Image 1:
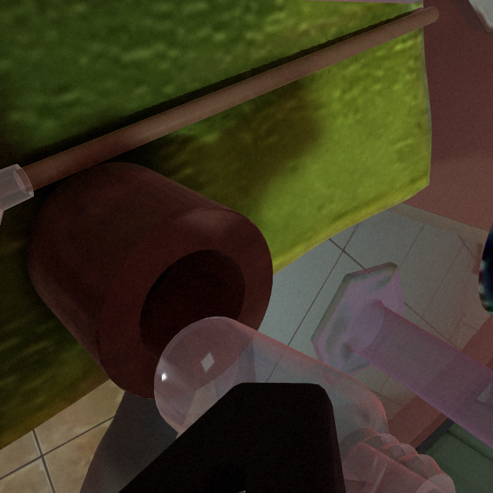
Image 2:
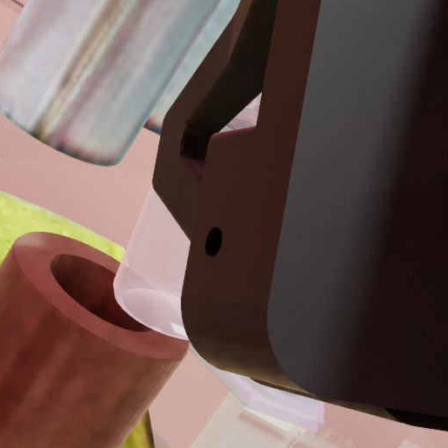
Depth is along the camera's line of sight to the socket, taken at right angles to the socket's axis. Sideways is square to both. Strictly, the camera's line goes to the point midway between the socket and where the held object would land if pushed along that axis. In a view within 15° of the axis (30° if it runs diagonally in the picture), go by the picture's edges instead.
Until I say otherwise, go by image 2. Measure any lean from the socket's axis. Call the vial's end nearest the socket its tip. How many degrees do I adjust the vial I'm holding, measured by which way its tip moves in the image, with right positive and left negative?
-11°
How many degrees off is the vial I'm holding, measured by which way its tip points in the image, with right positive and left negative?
11°
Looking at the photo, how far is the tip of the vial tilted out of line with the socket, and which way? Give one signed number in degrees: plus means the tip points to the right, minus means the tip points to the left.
11°
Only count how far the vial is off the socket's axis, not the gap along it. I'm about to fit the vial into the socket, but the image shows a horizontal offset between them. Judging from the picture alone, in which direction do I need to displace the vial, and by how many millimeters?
Left, 12.2 mm.
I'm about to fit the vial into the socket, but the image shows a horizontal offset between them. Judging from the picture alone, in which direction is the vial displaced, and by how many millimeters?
Right, 12.2 mm.
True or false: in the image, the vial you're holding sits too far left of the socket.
False
